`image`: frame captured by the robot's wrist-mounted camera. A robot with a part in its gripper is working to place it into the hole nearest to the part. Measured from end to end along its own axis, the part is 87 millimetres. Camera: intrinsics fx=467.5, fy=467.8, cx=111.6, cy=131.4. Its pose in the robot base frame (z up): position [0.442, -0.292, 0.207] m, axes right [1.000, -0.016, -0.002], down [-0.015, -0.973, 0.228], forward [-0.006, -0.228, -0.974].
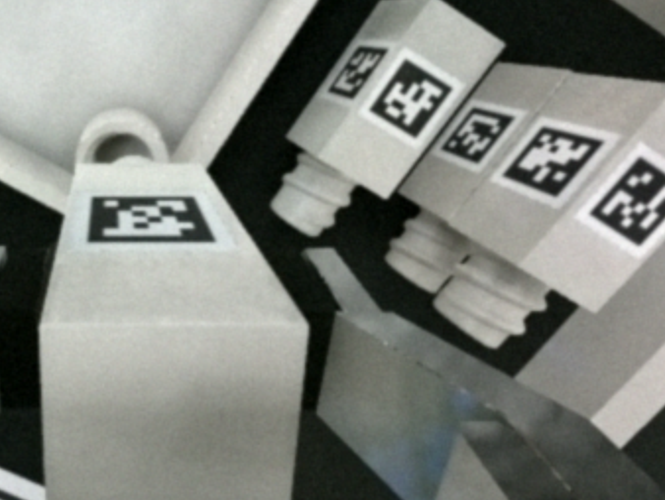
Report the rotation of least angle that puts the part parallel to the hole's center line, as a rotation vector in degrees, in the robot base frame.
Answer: [0, -1, 0]
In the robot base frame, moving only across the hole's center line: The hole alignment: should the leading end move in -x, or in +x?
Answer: -x
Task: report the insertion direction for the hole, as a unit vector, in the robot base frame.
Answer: [0.00, 0.00, -1.00]
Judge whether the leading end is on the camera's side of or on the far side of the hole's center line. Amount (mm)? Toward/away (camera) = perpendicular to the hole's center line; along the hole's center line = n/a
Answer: 1 mm to the far side
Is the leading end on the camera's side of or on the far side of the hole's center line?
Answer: Far side
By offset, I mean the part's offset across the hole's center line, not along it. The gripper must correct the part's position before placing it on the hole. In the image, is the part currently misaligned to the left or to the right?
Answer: To the right
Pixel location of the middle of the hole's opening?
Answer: [119, 165]
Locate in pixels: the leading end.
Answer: [133, 186]
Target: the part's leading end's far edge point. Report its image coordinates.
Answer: [135, 218]
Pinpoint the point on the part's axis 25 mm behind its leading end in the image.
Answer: [138, 221]
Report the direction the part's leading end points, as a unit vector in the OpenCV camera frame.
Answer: [-0.01, -0.22, 0.98]
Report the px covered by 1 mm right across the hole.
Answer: 3.0
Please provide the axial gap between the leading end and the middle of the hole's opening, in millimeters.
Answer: 19
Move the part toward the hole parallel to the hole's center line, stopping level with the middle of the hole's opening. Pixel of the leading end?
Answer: [130, 167]
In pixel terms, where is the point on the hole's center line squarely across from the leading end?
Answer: [120, 183]
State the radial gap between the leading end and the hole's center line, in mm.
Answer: 4
